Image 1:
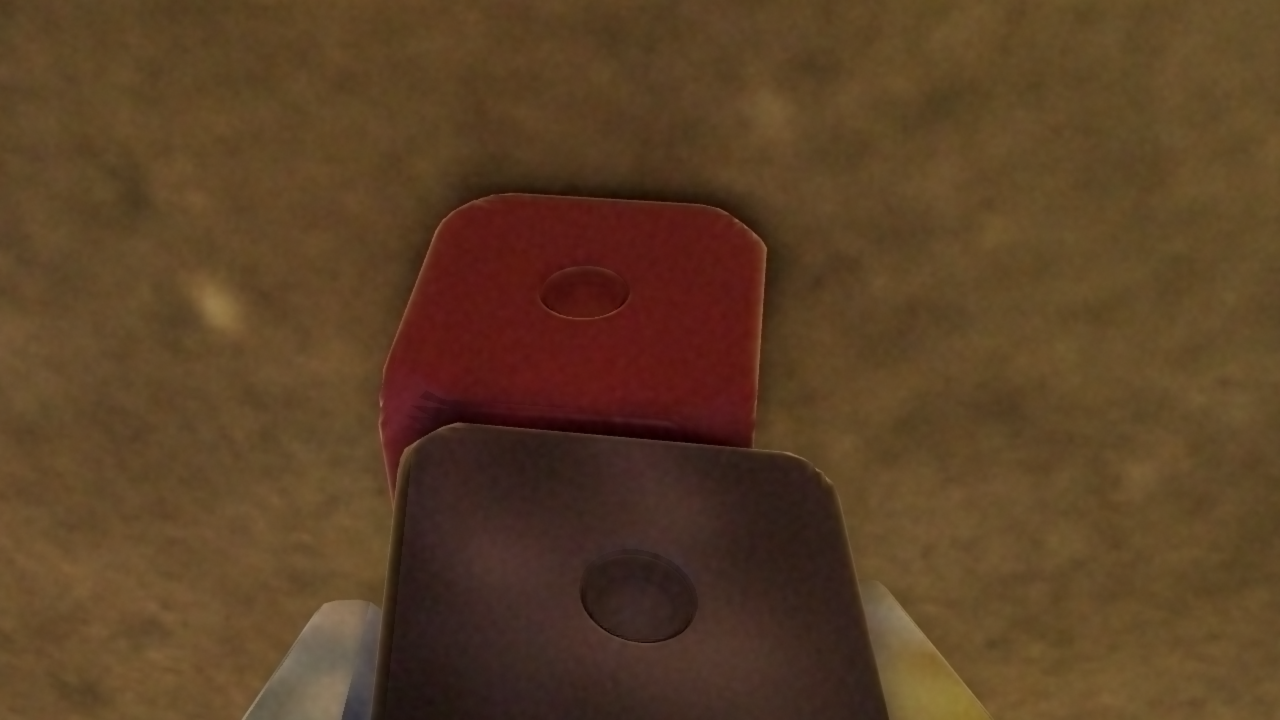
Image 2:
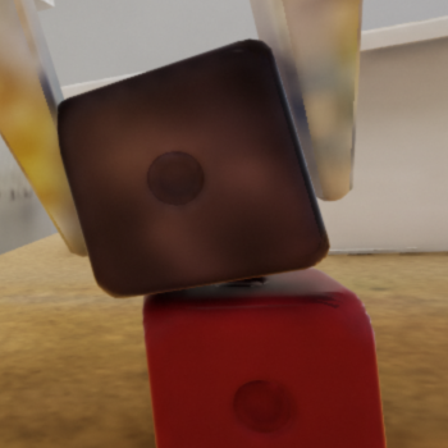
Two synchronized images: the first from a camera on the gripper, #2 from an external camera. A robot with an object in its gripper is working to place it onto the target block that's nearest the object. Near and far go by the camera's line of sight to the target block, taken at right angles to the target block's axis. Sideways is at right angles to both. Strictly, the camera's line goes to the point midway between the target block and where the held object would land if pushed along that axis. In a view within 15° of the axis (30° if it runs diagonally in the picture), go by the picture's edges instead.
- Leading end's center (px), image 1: (594, 566)
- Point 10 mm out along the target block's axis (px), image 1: (546, 628)
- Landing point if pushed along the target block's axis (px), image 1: (598, 541)
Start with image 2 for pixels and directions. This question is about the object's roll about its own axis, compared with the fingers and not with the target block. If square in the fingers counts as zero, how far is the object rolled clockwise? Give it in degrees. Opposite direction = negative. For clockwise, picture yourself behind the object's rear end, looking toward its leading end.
10
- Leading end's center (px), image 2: (216, 266)
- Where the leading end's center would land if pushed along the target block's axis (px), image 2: (218, 282)
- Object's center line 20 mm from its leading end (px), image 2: (186, 159)
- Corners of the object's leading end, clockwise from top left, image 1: (411, 406), (832, 444), (741, 695), (386, 673)
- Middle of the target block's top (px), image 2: (237, 281)
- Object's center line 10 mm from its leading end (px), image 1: (597, 657)
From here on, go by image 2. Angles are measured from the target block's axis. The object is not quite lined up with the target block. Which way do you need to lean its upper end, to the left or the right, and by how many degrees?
To the right, 9°
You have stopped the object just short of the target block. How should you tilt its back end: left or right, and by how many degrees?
Right, 9°
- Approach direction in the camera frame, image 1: [0.11, -0.65, 0.76]
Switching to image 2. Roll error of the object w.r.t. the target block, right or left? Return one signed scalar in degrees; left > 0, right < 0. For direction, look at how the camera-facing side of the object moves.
10
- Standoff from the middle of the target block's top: 3 mm
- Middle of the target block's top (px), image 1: (564, 541)
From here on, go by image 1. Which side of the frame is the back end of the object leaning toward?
Right
